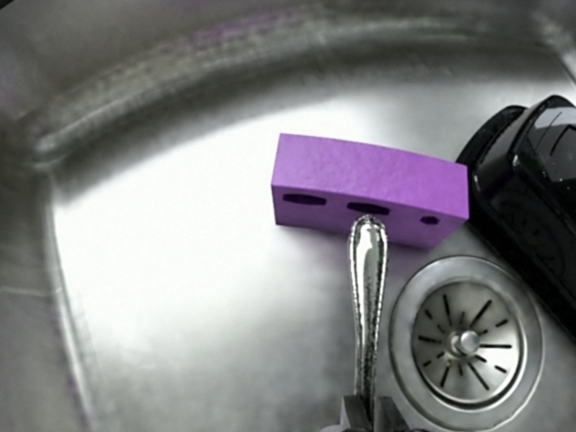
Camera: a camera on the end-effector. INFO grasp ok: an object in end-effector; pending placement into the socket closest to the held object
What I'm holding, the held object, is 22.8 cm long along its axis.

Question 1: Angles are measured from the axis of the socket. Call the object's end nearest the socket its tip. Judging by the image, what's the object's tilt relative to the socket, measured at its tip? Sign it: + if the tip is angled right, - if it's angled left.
-5°

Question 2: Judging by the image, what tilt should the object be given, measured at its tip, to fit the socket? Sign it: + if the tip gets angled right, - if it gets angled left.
5°
